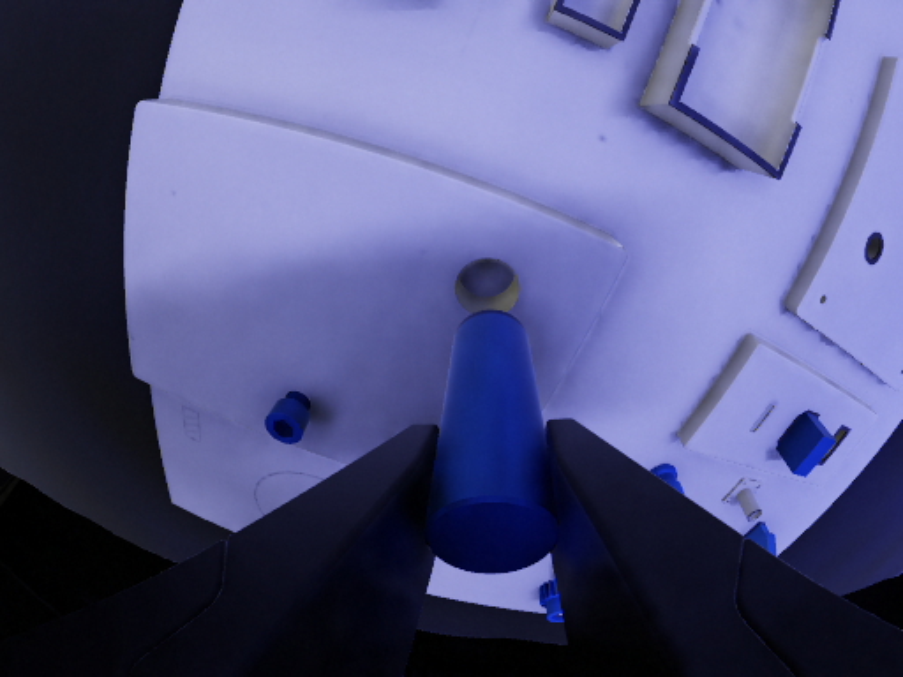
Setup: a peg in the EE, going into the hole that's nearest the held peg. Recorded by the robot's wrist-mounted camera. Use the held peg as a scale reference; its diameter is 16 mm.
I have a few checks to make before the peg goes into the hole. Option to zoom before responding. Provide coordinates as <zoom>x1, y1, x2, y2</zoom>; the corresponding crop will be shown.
<zoom>250, 100, 750, 600</zoom>
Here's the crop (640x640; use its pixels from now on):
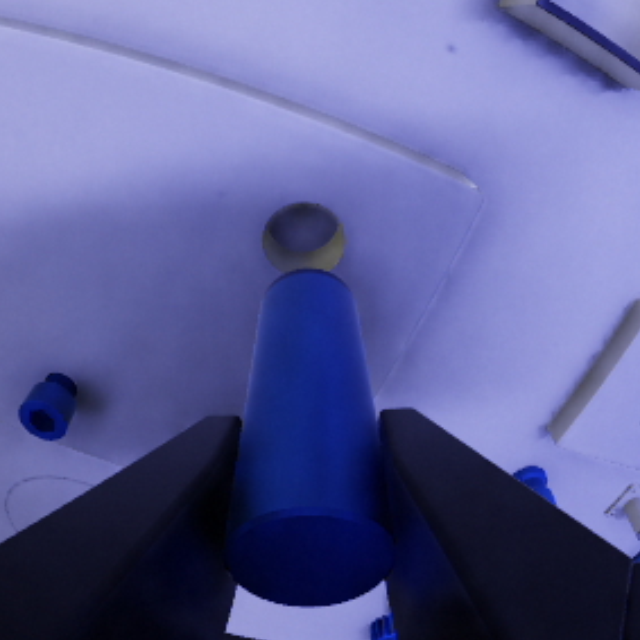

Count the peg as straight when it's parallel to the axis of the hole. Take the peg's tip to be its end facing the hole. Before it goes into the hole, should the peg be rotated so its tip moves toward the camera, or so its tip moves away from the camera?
It should be rotated so its tip moves toward the camera.

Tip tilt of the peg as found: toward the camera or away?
As found, the tip is tilted 2° away from the camera.

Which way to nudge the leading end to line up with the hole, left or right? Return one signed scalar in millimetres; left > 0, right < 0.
0.4

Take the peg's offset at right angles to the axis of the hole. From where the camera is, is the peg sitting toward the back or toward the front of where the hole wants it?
back

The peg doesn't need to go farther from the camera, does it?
No, it doesn't.

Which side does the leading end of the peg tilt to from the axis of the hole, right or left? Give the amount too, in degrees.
0°
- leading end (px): [308, 311]
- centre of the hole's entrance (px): [303, 242]
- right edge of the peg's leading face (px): [356, 309]
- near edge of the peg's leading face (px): [306, 266]
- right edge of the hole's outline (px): [344, 240]
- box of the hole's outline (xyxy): [262, 203, 344, 279]
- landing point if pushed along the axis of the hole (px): [305, 253]
